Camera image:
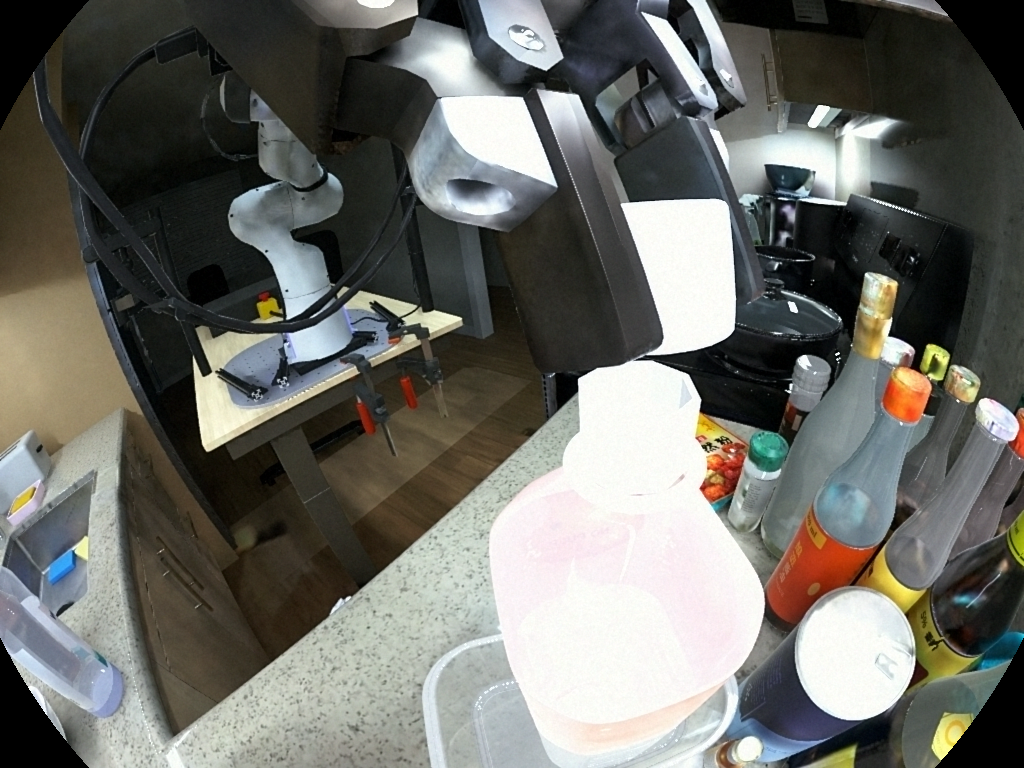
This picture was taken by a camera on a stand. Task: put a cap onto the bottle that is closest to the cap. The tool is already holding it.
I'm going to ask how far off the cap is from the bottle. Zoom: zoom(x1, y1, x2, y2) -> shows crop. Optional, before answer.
zoom(460, 100, 840, 480)
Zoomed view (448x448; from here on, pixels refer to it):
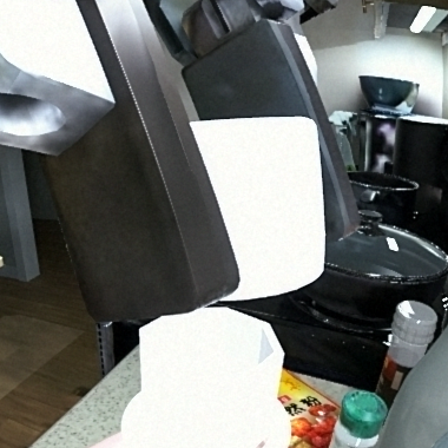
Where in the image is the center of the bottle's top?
(209, 340)
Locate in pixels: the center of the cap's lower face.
(222, 265)
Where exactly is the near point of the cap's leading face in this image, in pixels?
(221, 304)
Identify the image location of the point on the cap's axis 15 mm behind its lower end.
(216, 168)
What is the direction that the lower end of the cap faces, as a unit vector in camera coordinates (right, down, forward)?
[0.15, 0.90, 0.40]
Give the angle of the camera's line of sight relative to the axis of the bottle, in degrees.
59
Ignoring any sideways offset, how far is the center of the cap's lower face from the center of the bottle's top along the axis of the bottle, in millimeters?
14.0 mm
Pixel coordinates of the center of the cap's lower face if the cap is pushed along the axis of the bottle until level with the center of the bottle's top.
(218, 343)
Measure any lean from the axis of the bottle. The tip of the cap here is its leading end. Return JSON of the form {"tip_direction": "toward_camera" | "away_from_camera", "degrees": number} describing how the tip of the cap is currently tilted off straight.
{"tip_direction": "toward_camera", "degrees": 5}
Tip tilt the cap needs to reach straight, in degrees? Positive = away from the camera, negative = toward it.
+5°
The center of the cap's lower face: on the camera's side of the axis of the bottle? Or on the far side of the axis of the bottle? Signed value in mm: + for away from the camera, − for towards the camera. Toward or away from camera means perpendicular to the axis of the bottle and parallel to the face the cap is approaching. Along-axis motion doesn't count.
-0.8
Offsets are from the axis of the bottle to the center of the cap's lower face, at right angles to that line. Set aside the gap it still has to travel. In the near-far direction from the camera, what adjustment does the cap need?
Move it farther from the camera.
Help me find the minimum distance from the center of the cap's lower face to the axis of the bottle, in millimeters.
1.8
